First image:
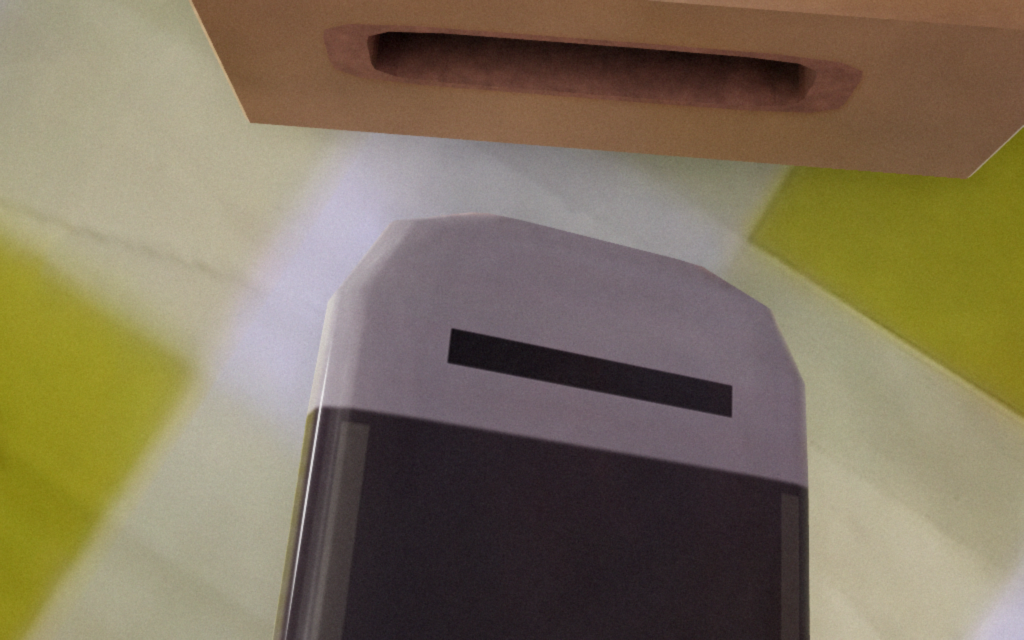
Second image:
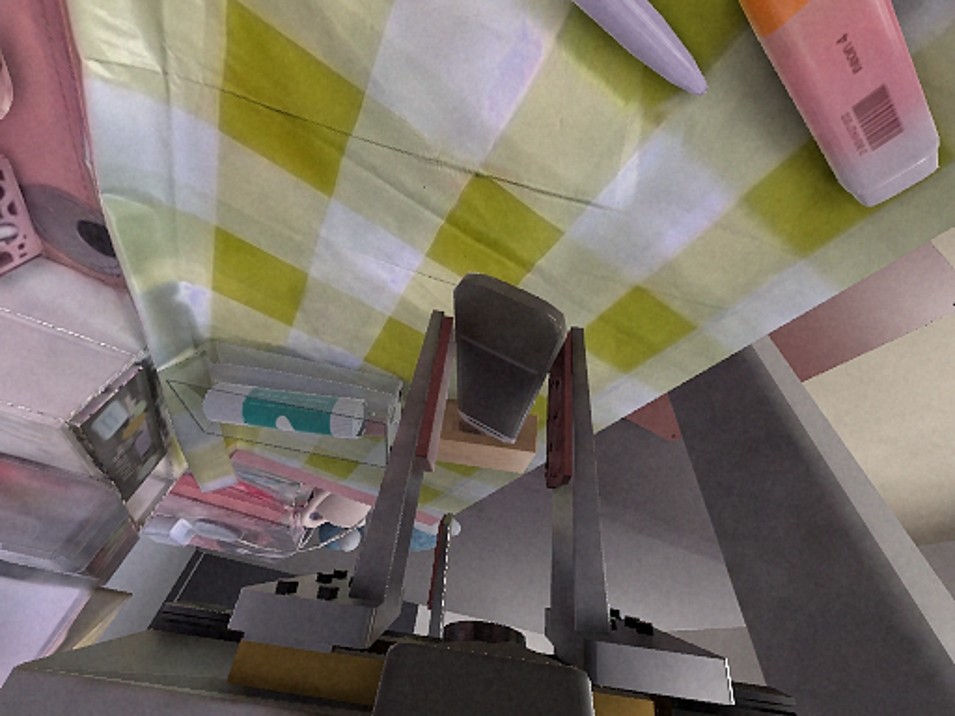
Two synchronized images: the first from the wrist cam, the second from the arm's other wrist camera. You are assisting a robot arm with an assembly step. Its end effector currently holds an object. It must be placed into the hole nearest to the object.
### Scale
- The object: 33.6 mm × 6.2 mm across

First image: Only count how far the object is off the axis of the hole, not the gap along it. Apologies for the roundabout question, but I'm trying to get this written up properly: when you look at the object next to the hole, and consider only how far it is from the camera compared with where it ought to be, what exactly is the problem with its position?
It's too close to the camera
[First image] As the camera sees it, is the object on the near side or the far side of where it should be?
the near side
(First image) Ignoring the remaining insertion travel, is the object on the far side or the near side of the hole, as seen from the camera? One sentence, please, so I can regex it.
It is on the near side.
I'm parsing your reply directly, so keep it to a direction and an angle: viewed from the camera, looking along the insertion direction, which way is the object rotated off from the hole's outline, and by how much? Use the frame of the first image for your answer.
clockwise 21°
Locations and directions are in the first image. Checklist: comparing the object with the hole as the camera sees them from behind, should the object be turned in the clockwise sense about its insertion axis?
No
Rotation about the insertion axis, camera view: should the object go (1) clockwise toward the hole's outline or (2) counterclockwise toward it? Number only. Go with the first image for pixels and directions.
2
